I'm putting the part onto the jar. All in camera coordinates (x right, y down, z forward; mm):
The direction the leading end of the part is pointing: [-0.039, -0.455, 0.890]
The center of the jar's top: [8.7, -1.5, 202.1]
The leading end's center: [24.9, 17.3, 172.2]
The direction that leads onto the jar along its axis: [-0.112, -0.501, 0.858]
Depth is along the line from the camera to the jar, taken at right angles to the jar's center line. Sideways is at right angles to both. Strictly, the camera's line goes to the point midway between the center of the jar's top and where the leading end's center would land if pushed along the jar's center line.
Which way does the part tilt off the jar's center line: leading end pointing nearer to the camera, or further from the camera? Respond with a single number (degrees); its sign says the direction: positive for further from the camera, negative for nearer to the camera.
+4
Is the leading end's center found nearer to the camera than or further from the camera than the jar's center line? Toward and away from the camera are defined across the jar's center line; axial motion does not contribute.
Further
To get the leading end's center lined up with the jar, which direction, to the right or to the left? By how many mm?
Left, 11.1 mm
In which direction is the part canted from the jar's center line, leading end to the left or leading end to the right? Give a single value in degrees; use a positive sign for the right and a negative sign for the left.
+3
